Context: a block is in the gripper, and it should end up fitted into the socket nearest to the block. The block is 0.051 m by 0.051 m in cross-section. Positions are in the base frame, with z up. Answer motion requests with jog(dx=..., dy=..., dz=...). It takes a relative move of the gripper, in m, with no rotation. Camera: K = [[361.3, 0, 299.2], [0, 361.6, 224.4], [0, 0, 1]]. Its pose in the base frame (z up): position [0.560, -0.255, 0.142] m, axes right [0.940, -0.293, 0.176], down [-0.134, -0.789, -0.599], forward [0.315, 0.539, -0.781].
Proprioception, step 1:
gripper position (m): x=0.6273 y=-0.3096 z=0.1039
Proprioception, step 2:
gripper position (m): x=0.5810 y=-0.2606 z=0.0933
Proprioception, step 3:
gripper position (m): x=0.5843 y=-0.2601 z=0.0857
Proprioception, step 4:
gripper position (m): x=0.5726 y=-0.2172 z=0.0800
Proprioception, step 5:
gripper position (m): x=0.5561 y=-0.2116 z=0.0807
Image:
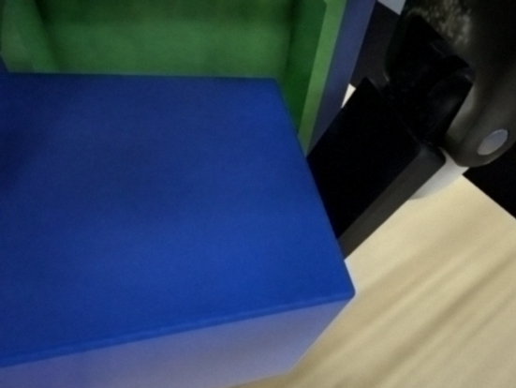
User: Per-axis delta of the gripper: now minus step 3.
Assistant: x=-0.0282 y=0.0485 z=-0.0050

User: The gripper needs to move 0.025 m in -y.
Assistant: jog(dx=0.0000, dy=-0.0250, dz=0.0000)
